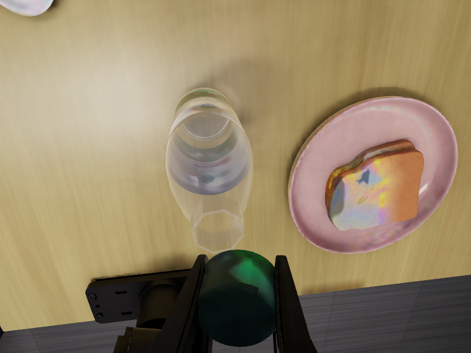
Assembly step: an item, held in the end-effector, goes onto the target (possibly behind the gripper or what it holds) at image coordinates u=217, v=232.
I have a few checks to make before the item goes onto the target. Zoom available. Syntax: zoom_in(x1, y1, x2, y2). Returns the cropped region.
zoom_in(110, 153, 310, 353)
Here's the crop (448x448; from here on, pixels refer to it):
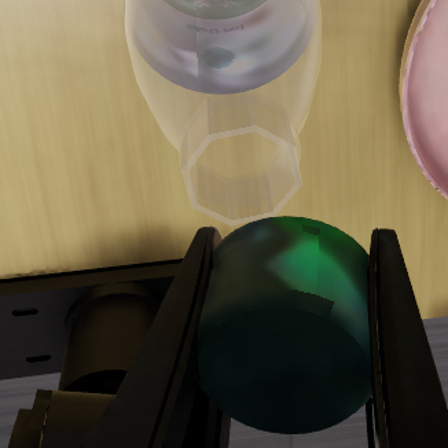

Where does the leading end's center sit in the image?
[291, 288]

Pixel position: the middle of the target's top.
[242, 177]

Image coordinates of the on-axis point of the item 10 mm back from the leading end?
[287, 331]

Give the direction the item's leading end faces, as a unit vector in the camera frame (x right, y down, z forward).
[0.07, -0.39, 0.92]

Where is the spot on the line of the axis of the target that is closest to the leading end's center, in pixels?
[251, 252]

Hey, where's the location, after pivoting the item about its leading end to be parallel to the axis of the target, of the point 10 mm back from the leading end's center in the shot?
[299, 333]

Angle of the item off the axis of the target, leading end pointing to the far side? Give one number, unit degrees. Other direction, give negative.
3.8

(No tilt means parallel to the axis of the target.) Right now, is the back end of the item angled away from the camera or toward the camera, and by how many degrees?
Toward the camera, 3.8 degrees

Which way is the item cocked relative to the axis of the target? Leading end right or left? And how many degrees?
11.0° right

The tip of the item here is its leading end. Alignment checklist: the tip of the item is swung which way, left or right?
right

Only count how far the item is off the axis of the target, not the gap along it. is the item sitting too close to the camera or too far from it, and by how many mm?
too far from the camera, 9.9 mm
